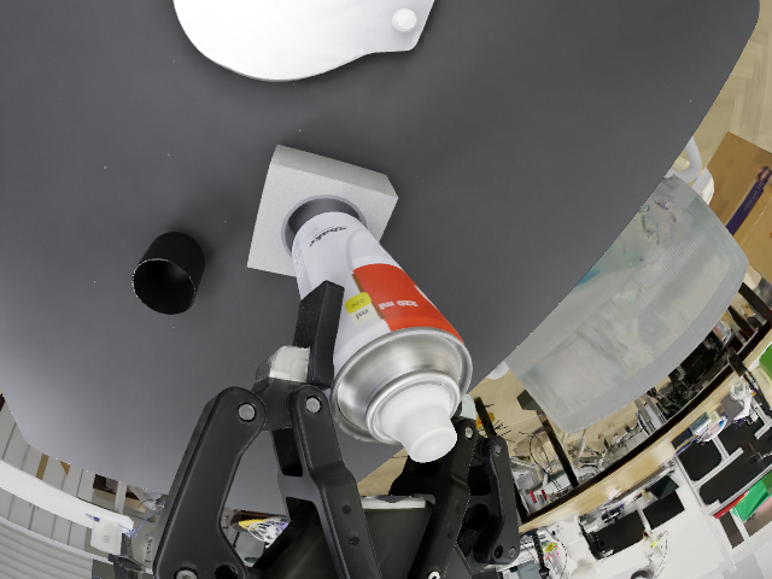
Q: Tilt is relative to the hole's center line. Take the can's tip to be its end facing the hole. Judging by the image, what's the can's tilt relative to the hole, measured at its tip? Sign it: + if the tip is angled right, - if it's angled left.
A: -8°
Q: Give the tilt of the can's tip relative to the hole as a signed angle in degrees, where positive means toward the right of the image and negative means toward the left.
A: -8°
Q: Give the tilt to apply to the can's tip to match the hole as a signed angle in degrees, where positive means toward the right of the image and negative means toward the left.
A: +8°
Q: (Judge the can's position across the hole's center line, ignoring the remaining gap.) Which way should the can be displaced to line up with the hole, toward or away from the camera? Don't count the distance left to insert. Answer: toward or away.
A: toward
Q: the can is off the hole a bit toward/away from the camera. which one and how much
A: away, 7.1 mm
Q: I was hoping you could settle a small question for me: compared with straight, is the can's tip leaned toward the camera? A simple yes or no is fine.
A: No
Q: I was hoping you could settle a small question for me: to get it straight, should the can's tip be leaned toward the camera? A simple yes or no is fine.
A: Yes
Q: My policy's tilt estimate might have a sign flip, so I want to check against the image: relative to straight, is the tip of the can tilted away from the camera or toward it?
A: The tip is tilted away from the camera.
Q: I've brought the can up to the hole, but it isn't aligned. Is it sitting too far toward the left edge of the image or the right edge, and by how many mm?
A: The right edge, 3.5 mm
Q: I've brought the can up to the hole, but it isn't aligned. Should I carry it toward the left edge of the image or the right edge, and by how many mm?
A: The left edge, 3.5 mm
